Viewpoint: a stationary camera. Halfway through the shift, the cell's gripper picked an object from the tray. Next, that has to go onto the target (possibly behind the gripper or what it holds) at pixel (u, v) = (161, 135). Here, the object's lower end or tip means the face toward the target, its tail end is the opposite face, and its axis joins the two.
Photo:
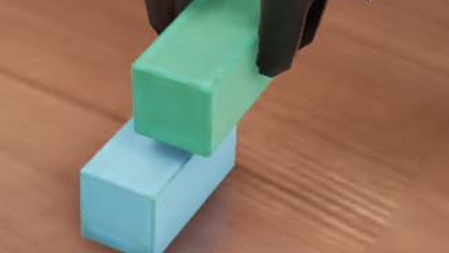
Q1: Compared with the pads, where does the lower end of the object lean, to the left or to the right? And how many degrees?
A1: 1° right
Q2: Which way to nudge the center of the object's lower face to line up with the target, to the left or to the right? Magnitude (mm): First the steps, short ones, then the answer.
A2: Lower end at (213, 96), target at (161, 135)
Gap along the axis ≈ 8.6 mm
Pushed straight on, it lands at (212, 116)
Its miss has a component of 49.5 px to the right
Scale that way ≈ 2.93 px/mm
Offset = 49.5 / 2.93 = 16.9 mm
=> 16.9 mm left
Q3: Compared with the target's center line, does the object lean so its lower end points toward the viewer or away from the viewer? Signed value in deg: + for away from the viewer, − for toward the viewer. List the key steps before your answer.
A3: If it were straight, the object would be seen about 53° from end-on
It's seen about 52° from end-on
Its tail end leans 53 - 52 = 1° toward the viewer, so its lower end points away from the viewer
=> 1
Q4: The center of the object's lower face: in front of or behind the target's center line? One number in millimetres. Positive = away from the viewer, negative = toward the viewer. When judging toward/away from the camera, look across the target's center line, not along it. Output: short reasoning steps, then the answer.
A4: Lower end at (213, 96), target at (161, 135)
Gap along the axis ≈ 8.6 mm
Pushed straight on, it lands at (212, 116)
Its miss has a component of 20.6 px away from the viewer
Scale that way ≈ 1.79 px/mm
Offset = 20.6 / 1.79 = 11.5 mm
=> 11.5
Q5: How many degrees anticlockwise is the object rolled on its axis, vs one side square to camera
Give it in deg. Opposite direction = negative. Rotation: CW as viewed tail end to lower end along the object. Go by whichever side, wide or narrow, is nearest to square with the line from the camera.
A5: -27
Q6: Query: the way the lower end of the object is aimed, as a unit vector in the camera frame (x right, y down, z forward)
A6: [-0.06, 0.81, 0.59]
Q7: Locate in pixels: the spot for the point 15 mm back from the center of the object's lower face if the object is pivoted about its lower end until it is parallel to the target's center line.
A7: (214, 60)
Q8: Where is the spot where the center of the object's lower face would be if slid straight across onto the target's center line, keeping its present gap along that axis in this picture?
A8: (162, 115)
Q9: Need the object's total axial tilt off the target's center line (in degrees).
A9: 2
